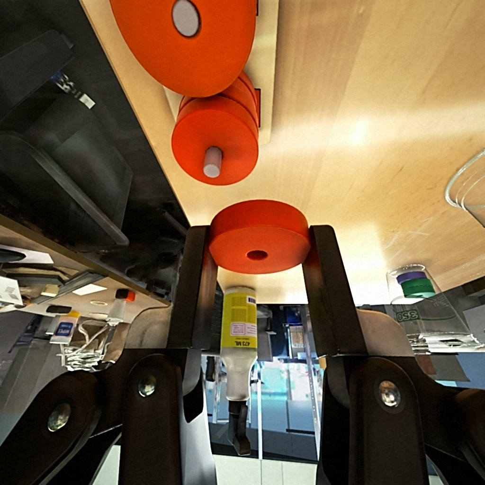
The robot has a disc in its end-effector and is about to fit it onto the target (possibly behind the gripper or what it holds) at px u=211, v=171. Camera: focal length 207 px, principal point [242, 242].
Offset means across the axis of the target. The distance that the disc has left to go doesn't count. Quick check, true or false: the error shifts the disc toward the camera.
False
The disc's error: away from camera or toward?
Away from the camera.
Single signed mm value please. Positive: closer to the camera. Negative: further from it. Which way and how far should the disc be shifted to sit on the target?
7.2
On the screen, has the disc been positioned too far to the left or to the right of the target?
It has been positioned too far to the right.
